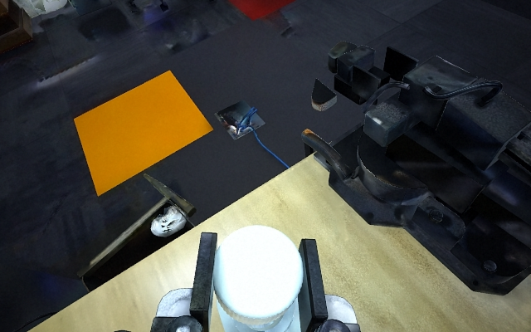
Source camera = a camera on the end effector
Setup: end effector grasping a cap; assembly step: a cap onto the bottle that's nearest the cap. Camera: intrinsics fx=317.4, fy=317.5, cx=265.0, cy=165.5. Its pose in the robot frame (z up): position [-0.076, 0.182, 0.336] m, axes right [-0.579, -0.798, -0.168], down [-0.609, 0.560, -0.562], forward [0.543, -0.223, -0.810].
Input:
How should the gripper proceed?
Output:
Tilt the cap's back end 14° to the left and 2° toward the top of the picture, pivoting on its leading end. Move the cap 5 mm to the left and 3 mm toward the bottom of the picture. Then guide it straight on.
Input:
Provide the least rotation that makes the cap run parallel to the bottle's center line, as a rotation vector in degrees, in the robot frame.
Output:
[-10, 10, 0]
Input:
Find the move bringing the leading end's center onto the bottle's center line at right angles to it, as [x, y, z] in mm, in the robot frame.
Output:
[0.6, 5.6, 0.0]
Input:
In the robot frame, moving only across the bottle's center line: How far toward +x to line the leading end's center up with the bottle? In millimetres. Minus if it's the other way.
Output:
1
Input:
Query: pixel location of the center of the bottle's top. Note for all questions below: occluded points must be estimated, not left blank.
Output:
(258, 300)
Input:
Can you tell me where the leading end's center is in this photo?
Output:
(255, 278)
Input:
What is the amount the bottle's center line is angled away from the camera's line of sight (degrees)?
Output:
16°
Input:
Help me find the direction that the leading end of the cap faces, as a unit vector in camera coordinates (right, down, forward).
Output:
[-0.08, 0.53, 0.84]
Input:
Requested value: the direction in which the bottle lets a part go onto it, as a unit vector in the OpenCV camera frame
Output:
[0.17, 0.56, 0.81]
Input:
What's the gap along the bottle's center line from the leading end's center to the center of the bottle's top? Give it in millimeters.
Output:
34 mm
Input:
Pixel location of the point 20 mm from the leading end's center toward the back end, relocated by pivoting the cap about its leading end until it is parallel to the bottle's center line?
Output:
(246, 266)
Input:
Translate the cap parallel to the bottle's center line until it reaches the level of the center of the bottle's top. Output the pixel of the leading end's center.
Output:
(267, 295)
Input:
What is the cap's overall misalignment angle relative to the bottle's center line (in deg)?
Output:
14°
